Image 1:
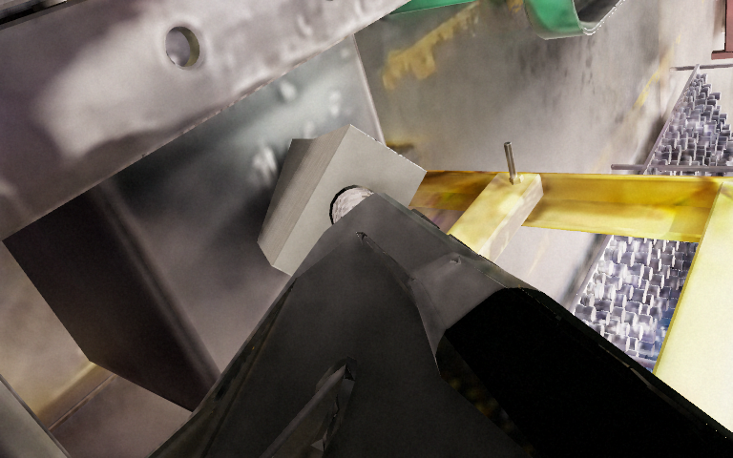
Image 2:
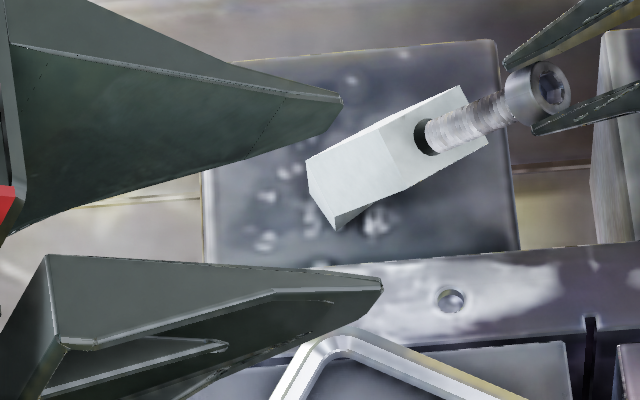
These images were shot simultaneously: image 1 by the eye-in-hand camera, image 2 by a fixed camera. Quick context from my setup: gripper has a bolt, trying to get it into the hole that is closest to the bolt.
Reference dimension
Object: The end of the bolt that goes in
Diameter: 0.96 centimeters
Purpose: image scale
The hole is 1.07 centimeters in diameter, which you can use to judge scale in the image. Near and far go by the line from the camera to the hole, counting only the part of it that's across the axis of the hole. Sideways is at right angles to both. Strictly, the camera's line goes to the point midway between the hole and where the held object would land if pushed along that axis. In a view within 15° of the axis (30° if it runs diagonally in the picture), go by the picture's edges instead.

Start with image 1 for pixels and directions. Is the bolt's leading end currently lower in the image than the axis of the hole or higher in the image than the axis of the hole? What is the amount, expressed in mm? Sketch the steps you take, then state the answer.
Leading end at (357, 211), hole at (356, 212)
Gap along the axis ≈ 2.4 mm
Pushed straight in, it lands at (354, 210)
Its miss has a component of 1.6 px toward the top of the picture
Scale that way ≈ 5.09 px/mm
Offset = 1.6 / 5.09 = 0.3 mm
Final answer: Higher, 0.3 mm

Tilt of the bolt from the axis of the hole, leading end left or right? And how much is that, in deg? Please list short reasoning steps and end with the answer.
Leading end at (357, 211)
10 mm back along its center line: (362, 226)
If it were straight, that would be at (370, 214)
The difference has a component of 7.4 px left
At about 5.53 px/mm, that's 7.4 / 5.53 = 1.3 mm
Its tail end leans asin(1.3 / 10) = 7° that way, so its leading end points right
Final answer: Right, 7 degrees

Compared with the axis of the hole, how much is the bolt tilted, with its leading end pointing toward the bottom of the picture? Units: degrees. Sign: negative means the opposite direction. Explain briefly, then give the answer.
Leading end at (357, 211)
10 mm back along its center line: (362, 226)
If it were straight, that would be at (370, 214)
The difference has a component of 11.5 px toward the bottom of the picture
At about 5.7 px/mm, that's 11.5 / 5.7 = 2.0 mm
Its tail end leans asin(2.0 / 10) = 12° that way, so its leading end points toward the top of the picture
Final answer: -12
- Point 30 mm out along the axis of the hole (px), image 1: (405, 224)
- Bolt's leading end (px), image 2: (435, 137)
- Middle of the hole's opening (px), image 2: (430, 137)
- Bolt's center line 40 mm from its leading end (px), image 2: (536, 94)
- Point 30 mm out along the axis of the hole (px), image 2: (486, 113)
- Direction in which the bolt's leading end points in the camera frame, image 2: [-0.64, 0.27, 0.72]
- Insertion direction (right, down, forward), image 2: [-0.46, 0.19, 0.87]
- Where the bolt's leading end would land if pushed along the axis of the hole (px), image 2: (430, 138)

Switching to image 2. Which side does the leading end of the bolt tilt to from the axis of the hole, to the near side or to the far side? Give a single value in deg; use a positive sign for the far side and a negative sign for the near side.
-14

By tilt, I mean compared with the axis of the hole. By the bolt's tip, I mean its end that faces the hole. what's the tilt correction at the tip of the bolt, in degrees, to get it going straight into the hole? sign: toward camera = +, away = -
-14°
